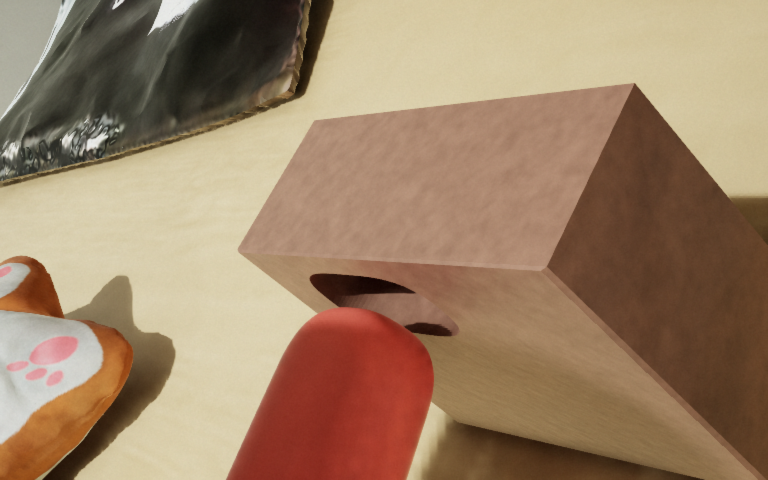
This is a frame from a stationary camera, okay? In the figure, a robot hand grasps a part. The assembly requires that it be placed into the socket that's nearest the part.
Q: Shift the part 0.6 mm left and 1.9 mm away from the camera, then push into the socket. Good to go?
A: No. Tilt the part's rear end 6 deg left and 4 deg towards the camera, pivoting on its leading end. Then make that move, and push it straight in.

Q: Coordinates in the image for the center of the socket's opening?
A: (381, 304)

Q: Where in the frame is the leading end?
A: (378, 316)

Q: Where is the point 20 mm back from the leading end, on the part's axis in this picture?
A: (340, 413)

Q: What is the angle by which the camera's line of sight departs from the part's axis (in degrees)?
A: 78

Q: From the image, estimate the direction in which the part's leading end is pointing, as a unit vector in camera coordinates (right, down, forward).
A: [0.36, -0.89, 0.27]

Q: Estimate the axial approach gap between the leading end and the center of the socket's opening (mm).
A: 2.9

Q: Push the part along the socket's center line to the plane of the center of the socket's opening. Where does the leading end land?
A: (385, 303)

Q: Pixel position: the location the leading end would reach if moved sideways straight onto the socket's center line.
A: (374, 317)
